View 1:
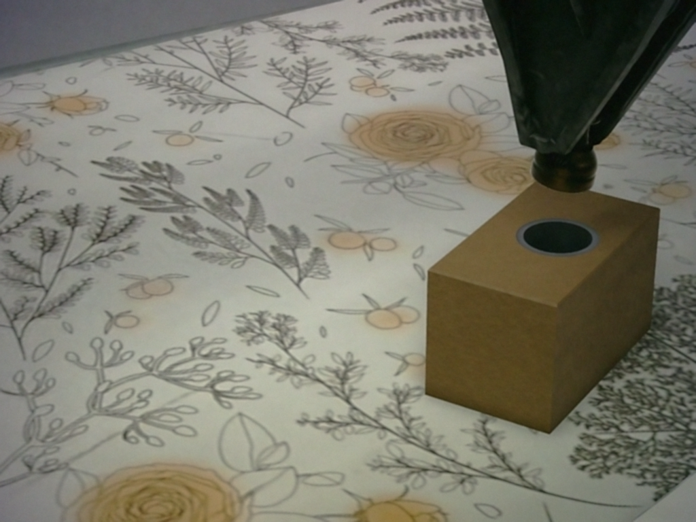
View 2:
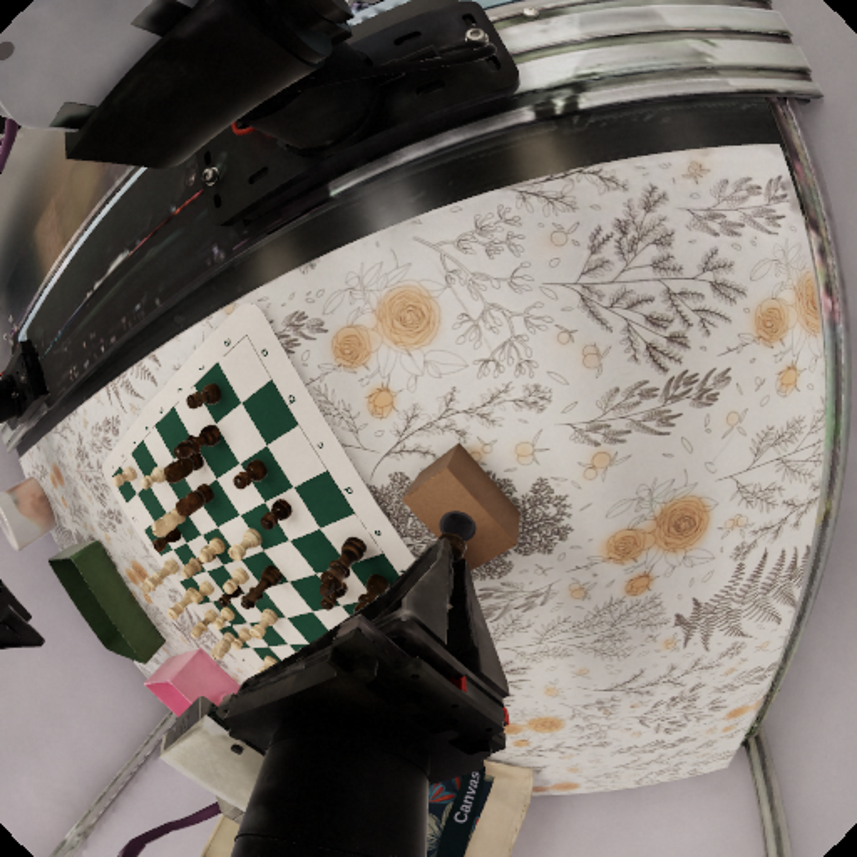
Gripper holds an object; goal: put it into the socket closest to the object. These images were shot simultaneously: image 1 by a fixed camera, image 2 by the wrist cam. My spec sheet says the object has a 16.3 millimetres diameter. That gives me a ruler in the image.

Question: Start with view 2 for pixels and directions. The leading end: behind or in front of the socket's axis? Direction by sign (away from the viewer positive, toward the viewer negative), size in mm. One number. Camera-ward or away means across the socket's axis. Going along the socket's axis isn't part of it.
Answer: +0.2

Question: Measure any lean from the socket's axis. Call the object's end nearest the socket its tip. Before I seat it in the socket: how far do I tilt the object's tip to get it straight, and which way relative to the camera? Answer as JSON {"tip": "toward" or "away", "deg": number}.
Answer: {"tip": "away", "deg": 9.0}

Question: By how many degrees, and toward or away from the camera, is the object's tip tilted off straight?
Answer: 9.0 degrees, toward the camera.

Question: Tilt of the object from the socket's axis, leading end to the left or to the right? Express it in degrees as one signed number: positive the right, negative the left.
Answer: +2.4

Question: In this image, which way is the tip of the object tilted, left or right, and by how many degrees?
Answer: Right, 2.4 degrees

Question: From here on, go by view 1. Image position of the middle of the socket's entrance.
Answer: [557, 237]

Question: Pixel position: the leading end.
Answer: [561, 178]

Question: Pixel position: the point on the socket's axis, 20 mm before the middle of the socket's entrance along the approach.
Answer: [561, 166]

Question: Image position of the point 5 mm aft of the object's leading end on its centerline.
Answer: [566, 160]

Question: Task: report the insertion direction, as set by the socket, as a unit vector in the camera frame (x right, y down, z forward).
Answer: [0.00, 0.88, 0.47]

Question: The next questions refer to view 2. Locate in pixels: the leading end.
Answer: [451, 543]

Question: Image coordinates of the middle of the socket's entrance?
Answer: [457, 526]

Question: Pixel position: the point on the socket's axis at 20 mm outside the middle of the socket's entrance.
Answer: [450, 547]

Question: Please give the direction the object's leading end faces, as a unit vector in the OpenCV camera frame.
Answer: [0.33, -0.45, 0.83]

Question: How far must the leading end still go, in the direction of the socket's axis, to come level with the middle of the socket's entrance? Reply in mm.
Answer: 16.6 mm

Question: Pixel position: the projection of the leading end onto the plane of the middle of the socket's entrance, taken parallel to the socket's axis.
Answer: [457, 527]

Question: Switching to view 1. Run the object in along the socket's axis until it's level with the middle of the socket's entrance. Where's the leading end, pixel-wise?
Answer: [558, 237]
